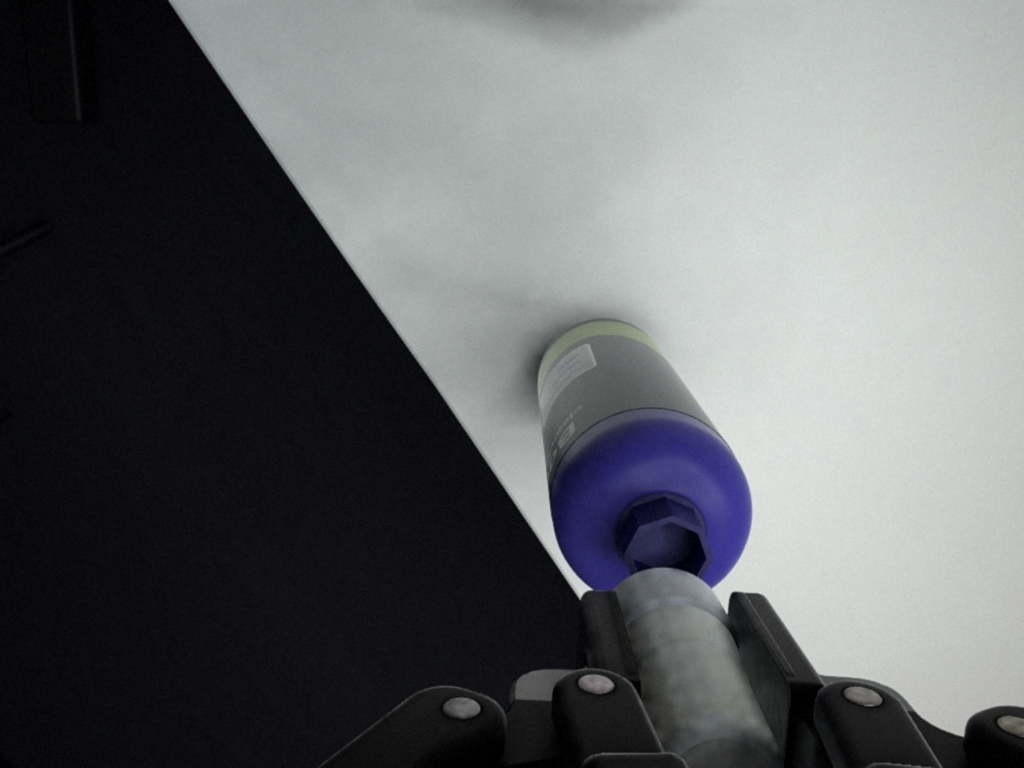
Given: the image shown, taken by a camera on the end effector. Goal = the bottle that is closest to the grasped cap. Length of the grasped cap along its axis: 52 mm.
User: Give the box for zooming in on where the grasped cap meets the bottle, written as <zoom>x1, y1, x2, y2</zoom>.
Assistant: <zoom>460, 398, 830, 768</zoom>
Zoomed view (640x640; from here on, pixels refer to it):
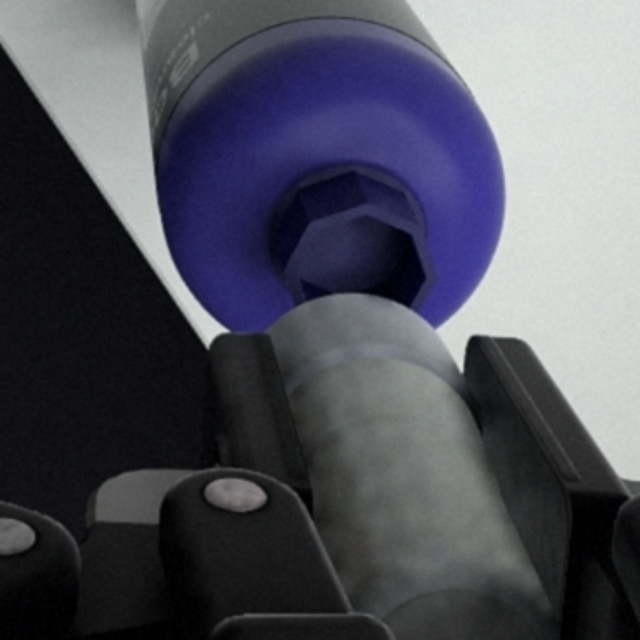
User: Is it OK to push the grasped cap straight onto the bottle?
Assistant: No. Tilt the grasped cap's tail end 6° farther from the camera, pivoting on its leading end. Shift the grasped cap 6 mm right and 1 mm closer to the camera. Then push it straight on.
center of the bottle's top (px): (360, 274)
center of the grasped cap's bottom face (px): (347, 396)
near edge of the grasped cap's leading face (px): (312, 297)
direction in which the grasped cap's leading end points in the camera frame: [0.00, -0.16, 0.99]
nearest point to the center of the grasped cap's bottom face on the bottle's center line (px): (396, 370)
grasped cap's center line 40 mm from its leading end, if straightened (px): (421, 636)
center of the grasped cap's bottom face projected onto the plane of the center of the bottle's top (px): (317, 298)
